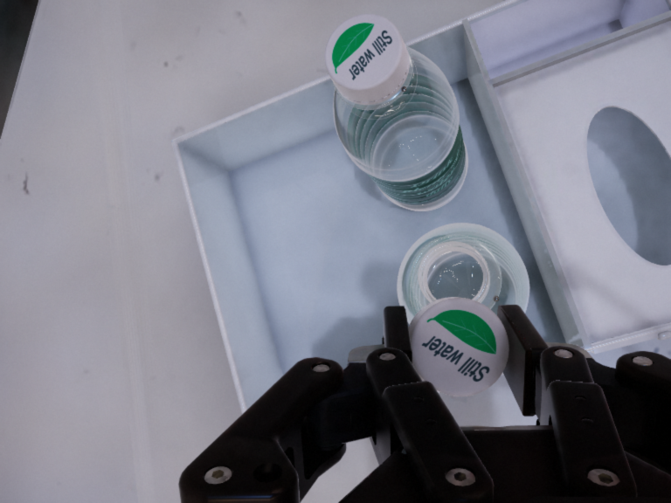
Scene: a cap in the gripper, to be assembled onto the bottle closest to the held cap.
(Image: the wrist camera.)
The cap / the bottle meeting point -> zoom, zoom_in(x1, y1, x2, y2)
zoom_in(270, 183, 590, 503)
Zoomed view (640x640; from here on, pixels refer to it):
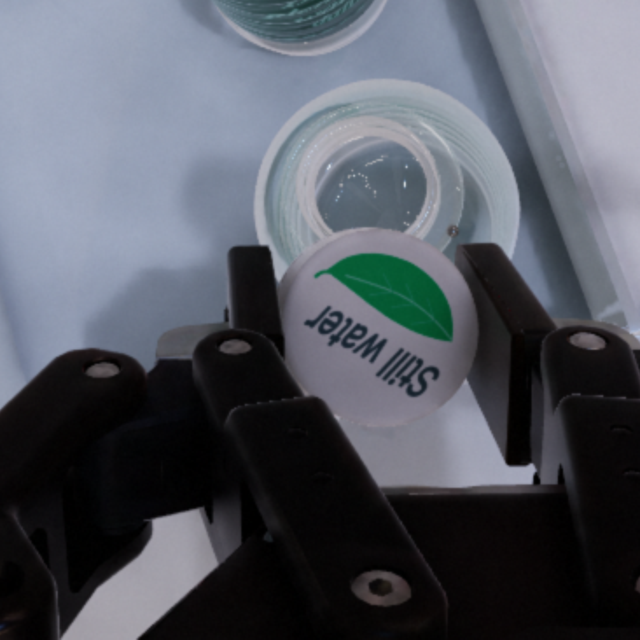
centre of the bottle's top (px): x=365, y=184
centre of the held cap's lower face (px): x=365, y=322
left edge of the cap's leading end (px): x=271, y=322
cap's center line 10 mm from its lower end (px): x=375, y=325
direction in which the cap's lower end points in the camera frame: [0.04, 0.11, 0.99]
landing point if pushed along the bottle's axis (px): x=368, y=321

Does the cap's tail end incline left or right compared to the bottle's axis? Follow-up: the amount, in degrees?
12.1° right

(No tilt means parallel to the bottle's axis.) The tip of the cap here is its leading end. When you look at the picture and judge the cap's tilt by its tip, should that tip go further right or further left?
The tip should go further right.

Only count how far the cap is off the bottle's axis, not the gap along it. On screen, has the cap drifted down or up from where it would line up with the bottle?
Down

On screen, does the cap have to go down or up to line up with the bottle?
Up
